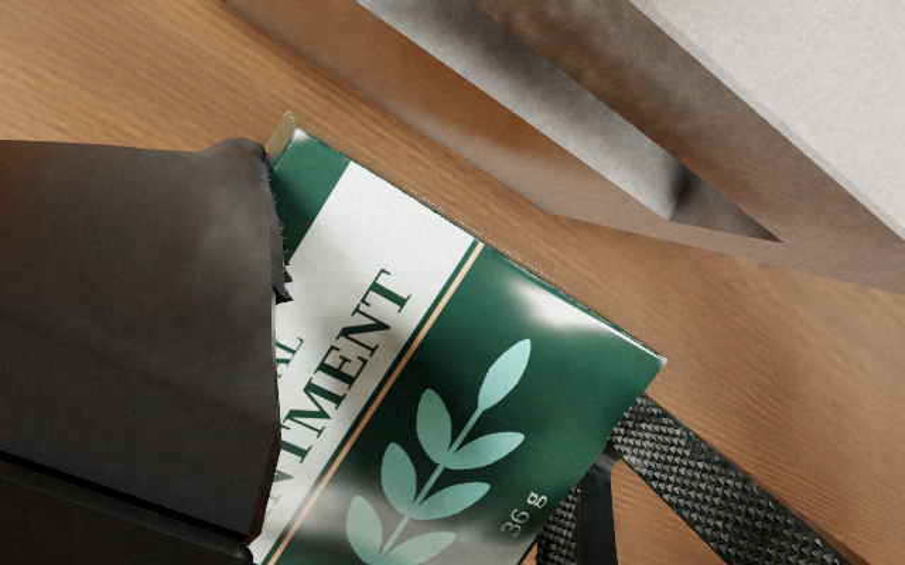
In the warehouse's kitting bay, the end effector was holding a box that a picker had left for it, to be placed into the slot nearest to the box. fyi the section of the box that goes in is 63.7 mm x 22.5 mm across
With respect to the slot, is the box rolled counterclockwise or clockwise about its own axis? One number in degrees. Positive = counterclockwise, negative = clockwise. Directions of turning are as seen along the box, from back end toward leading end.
0.9
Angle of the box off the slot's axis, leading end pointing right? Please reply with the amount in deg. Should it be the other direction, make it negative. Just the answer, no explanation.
3.9
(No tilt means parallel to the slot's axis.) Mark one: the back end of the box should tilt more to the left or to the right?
right
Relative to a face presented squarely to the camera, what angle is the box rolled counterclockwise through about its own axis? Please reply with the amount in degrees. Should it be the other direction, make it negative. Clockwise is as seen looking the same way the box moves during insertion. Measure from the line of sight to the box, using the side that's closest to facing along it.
-23.9
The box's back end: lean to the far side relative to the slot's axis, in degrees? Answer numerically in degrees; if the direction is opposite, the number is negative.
6.7
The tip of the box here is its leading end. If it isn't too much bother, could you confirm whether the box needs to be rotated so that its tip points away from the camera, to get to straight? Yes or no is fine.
Yes
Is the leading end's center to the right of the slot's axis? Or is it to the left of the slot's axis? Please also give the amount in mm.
2.7 mm left
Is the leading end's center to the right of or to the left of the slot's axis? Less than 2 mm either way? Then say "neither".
Left
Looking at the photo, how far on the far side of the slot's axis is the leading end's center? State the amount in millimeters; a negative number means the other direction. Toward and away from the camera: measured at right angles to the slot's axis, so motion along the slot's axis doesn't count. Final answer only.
0.2
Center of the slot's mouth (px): x=569, y=120
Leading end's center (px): x=485, y=234
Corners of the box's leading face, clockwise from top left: x=286, y=107, x=603, y=303, x=674, y=354, x=299, y=124
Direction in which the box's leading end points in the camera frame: [0.54, -0.83, -0.12]
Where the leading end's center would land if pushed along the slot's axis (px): x=553, y=112
